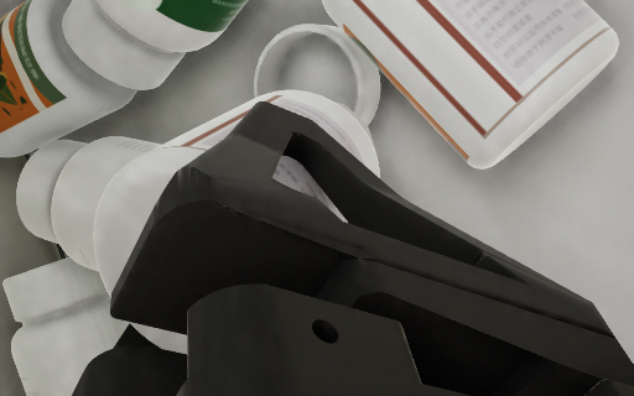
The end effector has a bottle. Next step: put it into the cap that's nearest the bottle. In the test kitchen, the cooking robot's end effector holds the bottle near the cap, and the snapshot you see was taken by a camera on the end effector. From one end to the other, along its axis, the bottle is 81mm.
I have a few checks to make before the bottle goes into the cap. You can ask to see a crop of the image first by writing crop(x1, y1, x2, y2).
crop(200, 20, 550, 370)
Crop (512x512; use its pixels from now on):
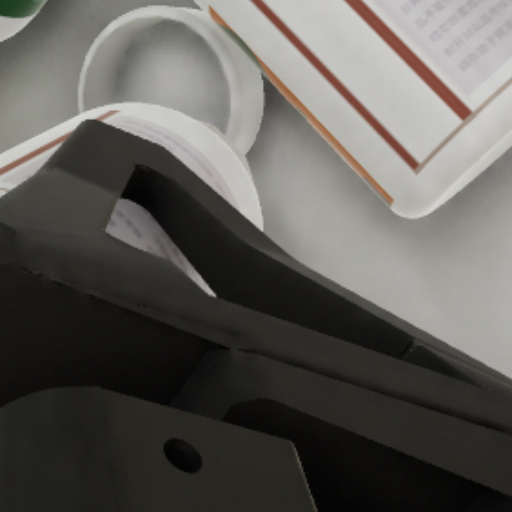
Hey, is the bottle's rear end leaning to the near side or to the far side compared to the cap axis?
near side
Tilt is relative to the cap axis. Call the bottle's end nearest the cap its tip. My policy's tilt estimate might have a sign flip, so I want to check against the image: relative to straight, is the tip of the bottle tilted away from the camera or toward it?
The tip is tilted away from the camera.
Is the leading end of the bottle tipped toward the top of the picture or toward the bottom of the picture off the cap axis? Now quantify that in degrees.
9.4° up
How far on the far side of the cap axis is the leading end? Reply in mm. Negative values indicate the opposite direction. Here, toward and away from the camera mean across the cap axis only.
-6.2
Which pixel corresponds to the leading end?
[177, 196]
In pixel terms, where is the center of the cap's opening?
[153, 101]
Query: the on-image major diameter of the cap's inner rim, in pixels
169
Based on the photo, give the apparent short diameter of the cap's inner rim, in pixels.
145
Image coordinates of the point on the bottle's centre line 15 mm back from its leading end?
[151, 218]
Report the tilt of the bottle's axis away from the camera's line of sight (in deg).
25.7
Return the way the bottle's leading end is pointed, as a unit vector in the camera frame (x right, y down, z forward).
[0.34, -0.34, 0.88]
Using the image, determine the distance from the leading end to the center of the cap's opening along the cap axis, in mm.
9.3
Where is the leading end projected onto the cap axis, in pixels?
[131, 104]
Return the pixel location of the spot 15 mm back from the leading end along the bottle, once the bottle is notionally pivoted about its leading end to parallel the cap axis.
[141, 207]
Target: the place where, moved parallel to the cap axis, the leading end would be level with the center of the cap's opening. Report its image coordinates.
[197, 189]
